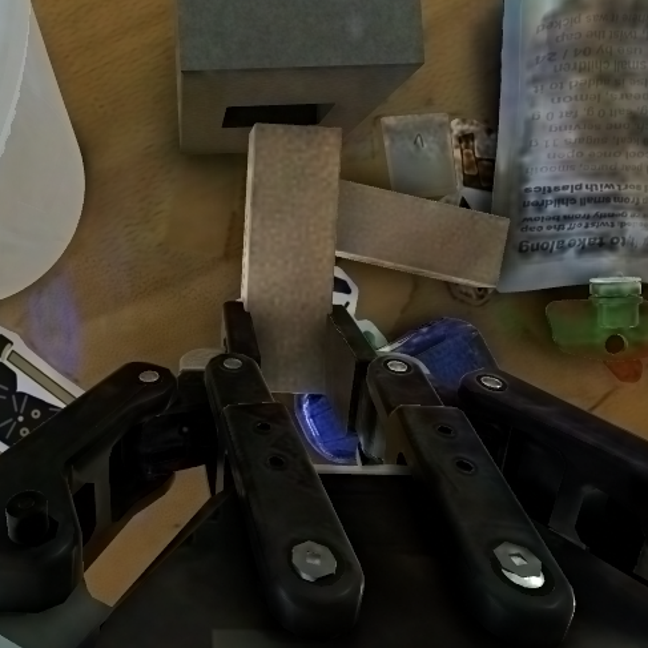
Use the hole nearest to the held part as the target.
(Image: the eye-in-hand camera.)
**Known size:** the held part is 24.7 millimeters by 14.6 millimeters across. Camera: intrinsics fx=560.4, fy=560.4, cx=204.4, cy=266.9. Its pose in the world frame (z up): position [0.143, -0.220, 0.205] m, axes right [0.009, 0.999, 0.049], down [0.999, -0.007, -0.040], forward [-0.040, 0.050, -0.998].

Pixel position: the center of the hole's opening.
[275, 116]

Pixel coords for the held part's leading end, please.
[294, 130]

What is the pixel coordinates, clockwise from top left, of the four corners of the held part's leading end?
[254, 122], [343, 127], [329, 137], [249, 132]

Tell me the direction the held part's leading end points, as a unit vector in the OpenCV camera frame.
[0.05, -1.00, -0.04]

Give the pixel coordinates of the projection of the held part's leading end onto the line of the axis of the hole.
[276, 132]

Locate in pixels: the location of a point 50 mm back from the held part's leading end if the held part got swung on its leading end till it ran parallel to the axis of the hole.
[303, 302]

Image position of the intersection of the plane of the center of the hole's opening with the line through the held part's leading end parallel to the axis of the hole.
[293, 114]

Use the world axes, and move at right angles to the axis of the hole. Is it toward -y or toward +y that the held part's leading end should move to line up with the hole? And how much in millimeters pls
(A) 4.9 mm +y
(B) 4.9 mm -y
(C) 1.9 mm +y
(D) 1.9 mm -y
B

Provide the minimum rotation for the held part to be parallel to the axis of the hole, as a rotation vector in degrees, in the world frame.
[0, -5, 5]

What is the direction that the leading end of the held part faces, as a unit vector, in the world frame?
[-1.00, 0.05, 0.08]

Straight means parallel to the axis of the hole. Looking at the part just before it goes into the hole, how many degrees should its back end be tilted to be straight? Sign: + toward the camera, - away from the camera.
+3.4°

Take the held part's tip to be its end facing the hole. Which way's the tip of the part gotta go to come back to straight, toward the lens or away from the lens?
Away

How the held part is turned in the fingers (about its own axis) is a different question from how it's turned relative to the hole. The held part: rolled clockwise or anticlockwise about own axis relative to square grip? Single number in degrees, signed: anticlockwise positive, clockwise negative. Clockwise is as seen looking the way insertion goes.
+0.4

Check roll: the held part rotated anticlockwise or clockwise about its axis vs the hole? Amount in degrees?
anticlockwise, 0.9 degrees

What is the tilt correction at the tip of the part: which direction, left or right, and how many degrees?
Left, 6.3°

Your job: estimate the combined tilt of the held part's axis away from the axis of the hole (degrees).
7.1 degrees
